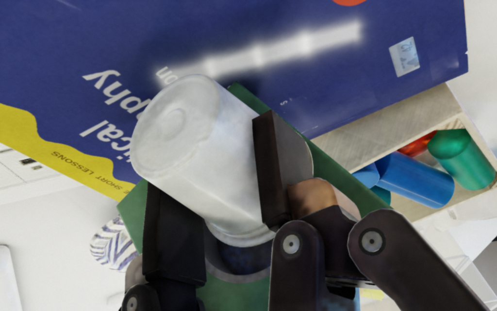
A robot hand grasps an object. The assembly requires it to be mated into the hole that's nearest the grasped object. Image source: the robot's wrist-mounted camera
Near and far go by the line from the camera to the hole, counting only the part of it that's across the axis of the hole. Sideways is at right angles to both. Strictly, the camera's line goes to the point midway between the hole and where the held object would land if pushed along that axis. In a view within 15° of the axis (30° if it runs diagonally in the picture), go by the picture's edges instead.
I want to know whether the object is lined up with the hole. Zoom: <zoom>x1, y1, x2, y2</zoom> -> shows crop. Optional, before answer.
<zoom>170, 1, 480, 311</zoom>
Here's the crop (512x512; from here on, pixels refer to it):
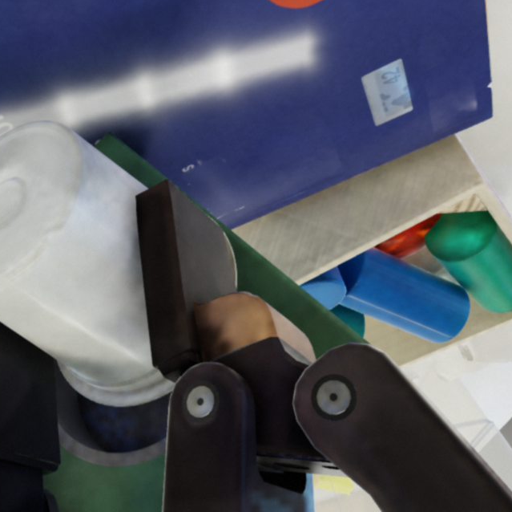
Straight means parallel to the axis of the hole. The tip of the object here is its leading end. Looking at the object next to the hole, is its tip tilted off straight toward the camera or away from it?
Its tip is tilted off toward the camera.
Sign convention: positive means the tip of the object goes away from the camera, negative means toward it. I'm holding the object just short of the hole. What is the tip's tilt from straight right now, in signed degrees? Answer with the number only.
-4
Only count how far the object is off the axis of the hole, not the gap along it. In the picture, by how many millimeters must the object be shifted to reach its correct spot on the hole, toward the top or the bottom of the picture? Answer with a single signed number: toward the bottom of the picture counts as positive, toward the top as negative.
+10.9 mm
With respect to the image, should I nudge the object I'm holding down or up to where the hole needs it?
down
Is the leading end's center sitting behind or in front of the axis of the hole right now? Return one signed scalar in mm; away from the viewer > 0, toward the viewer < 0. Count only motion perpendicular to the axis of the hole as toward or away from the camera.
-4.5
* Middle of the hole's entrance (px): (127, 347)
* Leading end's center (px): (138, 299)
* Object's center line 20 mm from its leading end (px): (86, 261)
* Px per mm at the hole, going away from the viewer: 3.2
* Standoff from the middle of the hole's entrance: 13.4 mm
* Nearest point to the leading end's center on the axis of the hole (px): (98, 328)
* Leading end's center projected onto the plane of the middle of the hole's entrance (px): (164, 320)
